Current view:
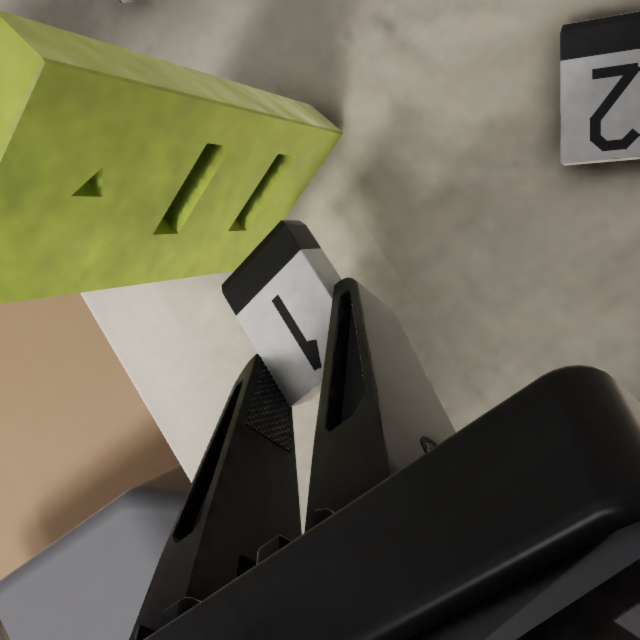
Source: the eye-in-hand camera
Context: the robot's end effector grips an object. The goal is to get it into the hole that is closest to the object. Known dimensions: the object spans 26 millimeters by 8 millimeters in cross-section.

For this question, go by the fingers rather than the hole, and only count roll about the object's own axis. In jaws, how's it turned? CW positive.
-7°
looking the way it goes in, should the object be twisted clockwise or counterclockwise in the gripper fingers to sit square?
clockwise
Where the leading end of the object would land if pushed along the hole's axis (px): (188, 185)
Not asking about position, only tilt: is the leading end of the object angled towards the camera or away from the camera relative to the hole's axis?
Away
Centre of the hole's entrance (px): (191, 191)
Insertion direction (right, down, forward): [-0.70, -0.68, 0.24]
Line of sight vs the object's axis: 67°
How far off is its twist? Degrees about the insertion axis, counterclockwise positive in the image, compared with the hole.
+6
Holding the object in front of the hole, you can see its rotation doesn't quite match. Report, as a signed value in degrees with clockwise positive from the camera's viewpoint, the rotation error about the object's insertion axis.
-6 degrees
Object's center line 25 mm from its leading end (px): (312, 339)
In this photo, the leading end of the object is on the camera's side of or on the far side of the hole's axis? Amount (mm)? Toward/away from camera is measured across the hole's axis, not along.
Camera's side, 3 mm
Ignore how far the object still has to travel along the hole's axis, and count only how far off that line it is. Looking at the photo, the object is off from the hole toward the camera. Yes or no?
Yes
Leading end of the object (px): (259, 253)
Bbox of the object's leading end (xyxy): [218, 218, 301, 286]
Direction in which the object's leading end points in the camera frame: [-0.52, -0.82, 0.26]
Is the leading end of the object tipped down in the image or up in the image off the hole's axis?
Up
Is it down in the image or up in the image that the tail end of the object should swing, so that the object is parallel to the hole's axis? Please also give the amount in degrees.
Up, 13°
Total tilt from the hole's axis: 13°
